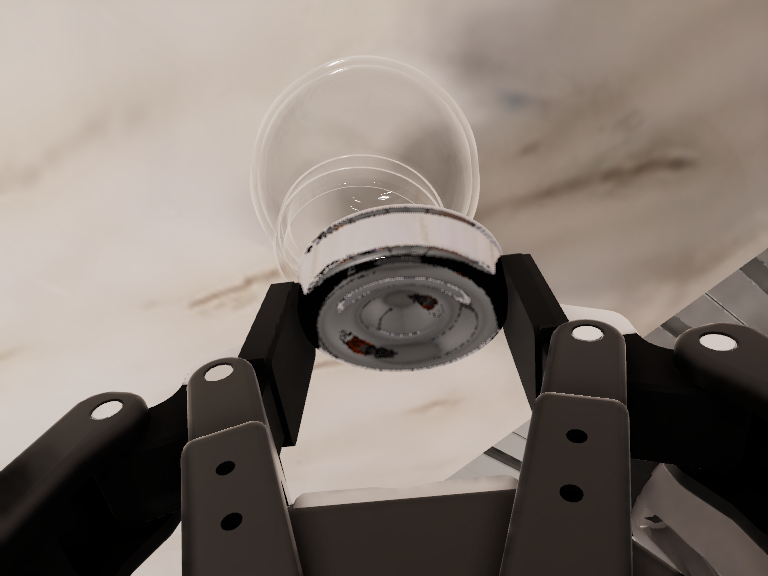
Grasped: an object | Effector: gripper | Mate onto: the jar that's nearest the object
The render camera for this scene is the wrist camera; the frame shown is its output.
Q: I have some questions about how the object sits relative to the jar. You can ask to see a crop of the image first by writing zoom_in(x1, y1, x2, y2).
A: zoom_in(220, 90, 650, 520)
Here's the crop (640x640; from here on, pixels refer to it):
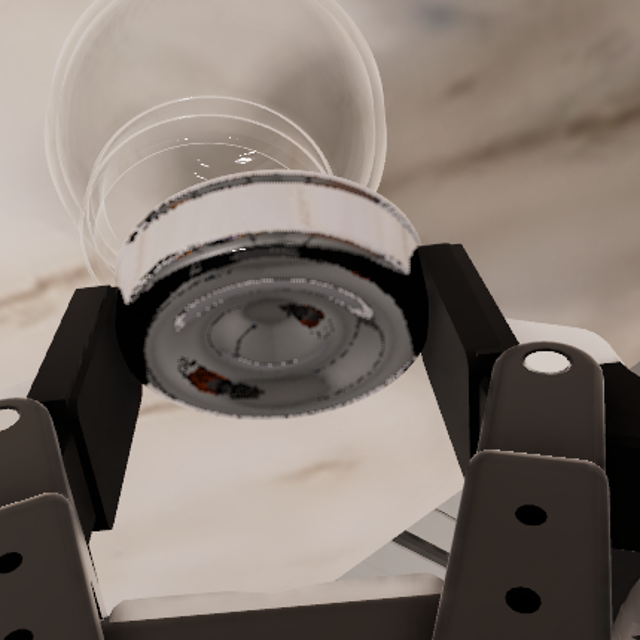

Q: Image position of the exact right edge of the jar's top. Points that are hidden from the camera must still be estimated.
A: (341, 252)

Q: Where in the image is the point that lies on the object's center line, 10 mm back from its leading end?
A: (272, 326)

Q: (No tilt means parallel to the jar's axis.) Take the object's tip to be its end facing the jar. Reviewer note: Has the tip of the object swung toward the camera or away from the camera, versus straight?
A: The tip has swung 15° toward the camera.

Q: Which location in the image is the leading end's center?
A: (269, 279)

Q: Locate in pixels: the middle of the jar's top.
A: (210, 251)

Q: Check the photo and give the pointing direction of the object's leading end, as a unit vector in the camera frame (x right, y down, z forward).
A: [-0.04, -0.79, 0.61]

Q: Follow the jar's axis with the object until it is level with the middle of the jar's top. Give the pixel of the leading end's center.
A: (267, 247)

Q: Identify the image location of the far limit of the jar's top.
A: (212, 349)

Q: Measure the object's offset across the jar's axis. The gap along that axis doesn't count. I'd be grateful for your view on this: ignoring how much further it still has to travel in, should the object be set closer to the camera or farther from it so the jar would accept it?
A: farther

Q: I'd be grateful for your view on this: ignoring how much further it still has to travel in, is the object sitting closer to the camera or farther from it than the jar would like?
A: closer

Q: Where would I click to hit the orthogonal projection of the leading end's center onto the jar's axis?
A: (208, 283)

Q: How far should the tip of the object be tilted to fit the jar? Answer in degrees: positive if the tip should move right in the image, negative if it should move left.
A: +2°

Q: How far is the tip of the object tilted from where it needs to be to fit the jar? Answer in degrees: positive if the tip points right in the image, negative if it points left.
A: -2°

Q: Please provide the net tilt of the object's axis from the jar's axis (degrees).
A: 15
